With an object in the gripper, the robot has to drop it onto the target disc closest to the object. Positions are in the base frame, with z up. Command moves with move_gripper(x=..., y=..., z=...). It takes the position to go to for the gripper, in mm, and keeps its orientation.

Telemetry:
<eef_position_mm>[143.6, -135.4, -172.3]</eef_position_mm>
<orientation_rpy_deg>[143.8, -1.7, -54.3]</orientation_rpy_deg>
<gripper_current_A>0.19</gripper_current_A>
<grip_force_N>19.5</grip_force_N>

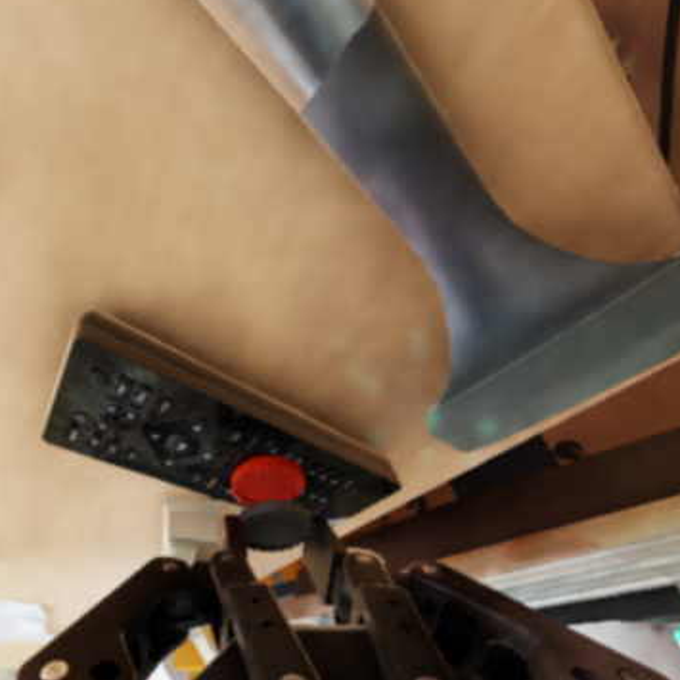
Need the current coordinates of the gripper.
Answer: [143.6, -135.4, -172.3]
